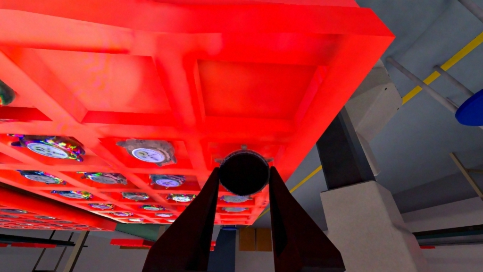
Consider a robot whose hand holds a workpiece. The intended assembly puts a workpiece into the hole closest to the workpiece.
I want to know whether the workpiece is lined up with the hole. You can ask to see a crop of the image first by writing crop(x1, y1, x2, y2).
crop(170, 70, 350, 250)
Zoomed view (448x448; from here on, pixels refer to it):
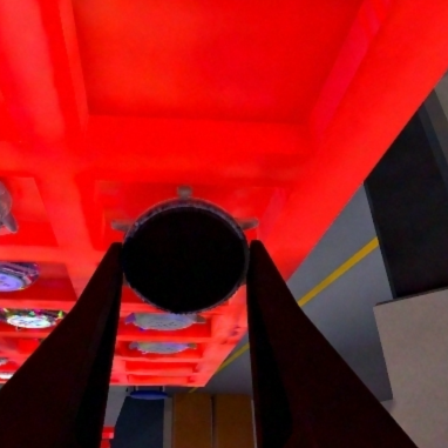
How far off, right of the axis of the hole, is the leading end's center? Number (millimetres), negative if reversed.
-0.4
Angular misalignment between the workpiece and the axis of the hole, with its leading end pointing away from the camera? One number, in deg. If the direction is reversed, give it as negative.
+38.8
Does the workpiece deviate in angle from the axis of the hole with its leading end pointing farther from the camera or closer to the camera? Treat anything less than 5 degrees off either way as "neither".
farther
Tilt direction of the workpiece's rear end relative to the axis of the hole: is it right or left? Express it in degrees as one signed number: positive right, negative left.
+1.5
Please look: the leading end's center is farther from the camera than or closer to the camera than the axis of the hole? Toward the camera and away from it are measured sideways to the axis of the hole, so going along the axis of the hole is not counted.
closer
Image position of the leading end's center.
(185, 246)
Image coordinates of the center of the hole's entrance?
(186, 221)
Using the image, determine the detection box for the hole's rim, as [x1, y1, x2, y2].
[88, 178, 294, 253]
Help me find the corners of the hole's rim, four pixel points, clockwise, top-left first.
(88, 178), (294, 187), (259, 253), (102, 247)
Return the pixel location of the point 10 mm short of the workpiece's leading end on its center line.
(185, 260)
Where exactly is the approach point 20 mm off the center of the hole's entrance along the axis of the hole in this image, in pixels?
(186, 272)
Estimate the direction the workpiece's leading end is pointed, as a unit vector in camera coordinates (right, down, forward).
[-0.01, -0.30, 0.96]
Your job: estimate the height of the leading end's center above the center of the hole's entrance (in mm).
13.0 mm
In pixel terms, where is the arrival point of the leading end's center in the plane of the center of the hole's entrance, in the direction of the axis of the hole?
(185, 213)
